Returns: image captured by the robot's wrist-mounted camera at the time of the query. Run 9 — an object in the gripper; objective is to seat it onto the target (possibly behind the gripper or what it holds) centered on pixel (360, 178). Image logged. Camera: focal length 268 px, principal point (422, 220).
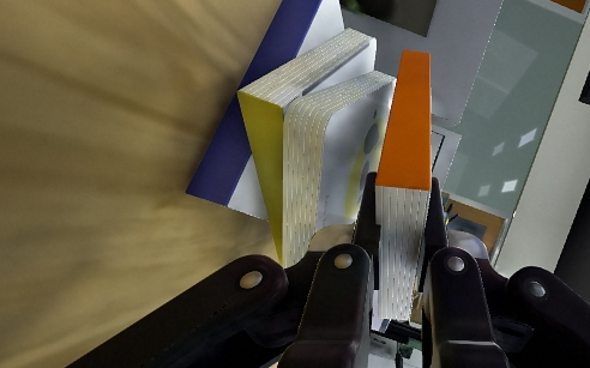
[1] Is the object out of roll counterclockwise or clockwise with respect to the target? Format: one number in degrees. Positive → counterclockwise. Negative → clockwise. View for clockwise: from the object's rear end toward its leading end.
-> 12
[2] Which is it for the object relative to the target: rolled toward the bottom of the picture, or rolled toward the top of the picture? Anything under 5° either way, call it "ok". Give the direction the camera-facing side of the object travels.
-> down
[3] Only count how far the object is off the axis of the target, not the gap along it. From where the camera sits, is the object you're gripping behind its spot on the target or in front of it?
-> In front
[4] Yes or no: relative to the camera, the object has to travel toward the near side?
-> No
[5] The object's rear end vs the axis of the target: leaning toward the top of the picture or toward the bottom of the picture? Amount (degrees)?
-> up, 14°
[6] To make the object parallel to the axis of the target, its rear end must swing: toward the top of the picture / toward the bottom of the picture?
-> down
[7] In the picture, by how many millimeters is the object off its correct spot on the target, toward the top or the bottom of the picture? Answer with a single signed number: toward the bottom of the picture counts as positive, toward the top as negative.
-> -1.0 mm
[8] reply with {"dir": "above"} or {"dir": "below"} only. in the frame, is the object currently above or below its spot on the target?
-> {"dir": "above"}
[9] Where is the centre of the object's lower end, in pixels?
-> (389, 186)
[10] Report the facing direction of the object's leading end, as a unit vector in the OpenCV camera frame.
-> [-0.99, -0.08, -0.06]
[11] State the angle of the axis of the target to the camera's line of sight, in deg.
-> 78°
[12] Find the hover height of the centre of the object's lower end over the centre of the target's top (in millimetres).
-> 16.7 mm
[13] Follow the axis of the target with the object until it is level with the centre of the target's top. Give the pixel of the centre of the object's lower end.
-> (356, 174)
